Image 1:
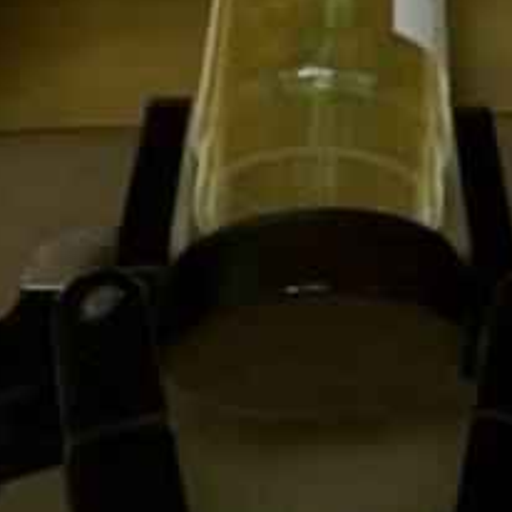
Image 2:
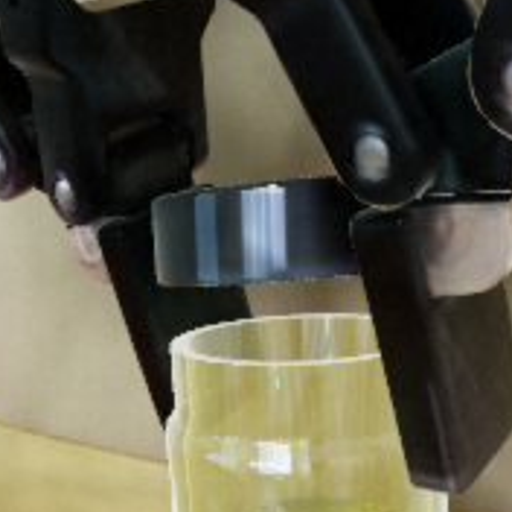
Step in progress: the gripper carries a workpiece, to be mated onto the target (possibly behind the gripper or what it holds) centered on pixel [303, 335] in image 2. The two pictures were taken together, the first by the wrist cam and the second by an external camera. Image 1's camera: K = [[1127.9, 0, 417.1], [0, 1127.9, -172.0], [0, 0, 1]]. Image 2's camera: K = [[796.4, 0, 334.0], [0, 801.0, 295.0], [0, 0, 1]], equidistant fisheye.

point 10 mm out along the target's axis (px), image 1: x=315, y=277
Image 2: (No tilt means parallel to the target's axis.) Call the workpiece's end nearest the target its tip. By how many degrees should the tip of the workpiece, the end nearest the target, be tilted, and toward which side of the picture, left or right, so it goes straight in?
2° to the left
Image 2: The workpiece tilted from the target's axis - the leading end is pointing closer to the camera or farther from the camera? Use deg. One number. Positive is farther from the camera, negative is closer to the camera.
-3
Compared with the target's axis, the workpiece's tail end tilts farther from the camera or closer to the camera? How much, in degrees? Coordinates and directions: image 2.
3° farther
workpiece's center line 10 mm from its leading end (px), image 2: x=304, y=202
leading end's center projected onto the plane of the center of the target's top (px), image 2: x=311, y=333
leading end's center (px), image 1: x=316, y=279
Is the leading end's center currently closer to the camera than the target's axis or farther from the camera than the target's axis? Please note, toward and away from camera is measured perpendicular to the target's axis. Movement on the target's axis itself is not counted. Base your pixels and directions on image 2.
farther
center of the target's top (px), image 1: x=318, y=215
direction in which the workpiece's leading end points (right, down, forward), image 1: [-0.08, -0.68, 0.73]
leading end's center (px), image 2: x=309, y=270
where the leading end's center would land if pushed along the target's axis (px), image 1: x=319, y=222
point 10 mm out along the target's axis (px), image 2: x=300, y=266
